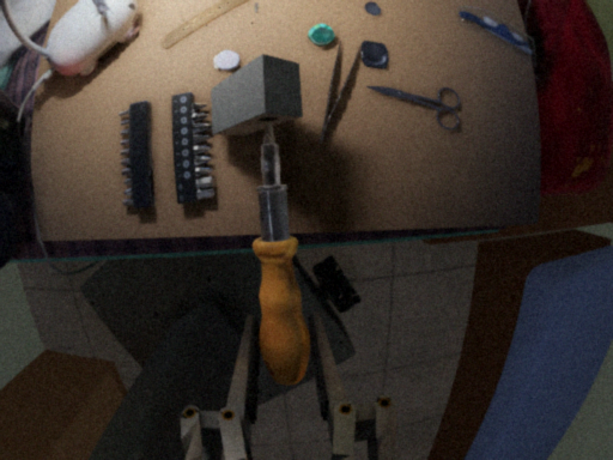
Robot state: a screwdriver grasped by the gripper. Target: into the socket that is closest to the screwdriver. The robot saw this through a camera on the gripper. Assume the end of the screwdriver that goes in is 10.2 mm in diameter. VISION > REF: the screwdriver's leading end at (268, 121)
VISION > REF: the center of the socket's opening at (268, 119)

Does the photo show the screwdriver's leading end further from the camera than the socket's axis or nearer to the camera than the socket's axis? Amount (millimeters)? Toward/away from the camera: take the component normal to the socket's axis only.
Unclear from this view: somewhere between 15.0 mm nearer and 0.0 mm. A closer look or another angle would help.
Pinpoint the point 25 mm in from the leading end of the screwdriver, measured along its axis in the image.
(270, 163)
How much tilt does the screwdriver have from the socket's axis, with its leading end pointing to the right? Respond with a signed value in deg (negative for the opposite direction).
1
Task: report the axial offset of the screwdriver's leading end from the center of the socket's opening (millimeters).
1.8
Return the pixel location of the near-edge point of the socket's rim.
(268, 117)
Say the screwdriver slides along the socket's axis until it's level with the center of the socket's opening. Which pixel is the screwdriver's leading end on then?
(268, 118)
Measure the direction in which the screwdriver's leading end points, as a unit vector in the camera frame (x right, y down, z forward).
[-0.05, -0.98, -0.20]
